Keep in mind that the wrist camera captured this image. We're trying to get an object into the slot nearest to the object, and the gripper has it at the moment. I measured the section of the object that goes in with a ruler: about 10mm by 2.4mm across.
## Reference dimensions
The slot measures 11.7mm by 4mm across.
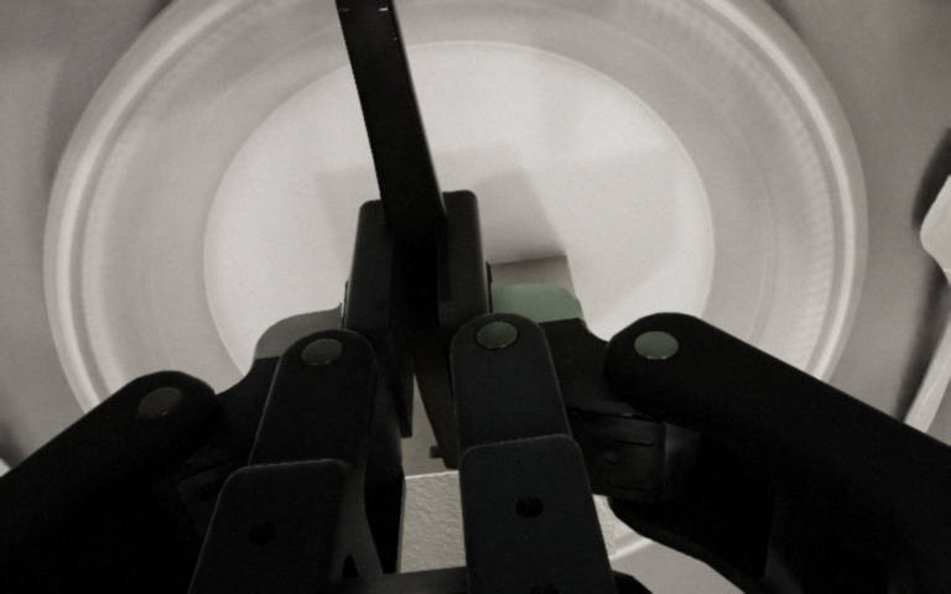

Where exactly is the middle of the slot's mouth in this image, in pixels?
(455, 449)

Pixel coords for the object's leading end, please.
(464, 468)

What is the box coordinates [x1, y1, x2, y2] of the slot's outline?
[429, 440, 481, 459]

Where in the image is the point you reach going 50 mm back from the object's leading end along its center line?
(426, 301)

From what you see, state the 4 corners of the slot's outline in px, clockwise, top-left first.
(429, 446), (480, 440), (481, 453), (429, 459)

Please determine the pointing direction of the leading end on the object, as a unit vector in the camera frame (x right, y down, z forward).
[0.12, 0.72, 0.69]

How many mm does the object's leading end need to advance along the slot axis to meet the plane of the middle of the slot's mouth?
2.4 mm

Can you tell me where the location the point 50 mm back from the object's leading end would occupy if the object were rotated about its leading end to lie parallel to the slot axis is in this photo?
(425, 275)

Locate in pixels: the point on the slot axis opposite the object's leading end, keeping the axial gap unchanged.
(453, 442)

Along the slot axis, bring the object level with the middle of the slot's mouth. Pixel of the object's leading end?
(465, 475)

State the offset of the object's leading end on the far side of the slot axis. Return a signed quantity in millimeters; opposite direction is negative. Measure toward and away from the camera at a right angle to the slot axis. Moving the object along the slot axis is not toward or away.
-8.2

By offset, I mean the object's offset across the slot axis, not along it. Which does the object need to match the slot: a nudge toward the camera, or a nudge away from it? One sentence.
It needs a nudge away from the camera.

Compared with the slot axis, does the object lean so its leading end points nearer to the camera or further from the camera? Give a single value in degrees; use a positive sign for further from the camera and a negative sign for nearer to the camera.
8

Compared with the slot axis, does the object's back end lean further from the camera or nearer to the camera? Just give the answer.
nearer

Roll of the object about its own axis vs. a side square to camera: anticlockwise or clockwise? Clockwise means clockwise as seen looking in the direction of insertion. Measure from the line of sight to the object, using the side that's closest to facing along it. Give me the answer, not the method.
clockwise

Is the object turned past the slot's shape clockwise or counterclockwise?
clockwise

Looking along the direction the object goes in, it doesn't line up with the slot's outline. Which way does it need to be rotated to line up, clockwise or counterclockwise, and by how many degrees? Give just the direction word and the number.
counterclockwise 10
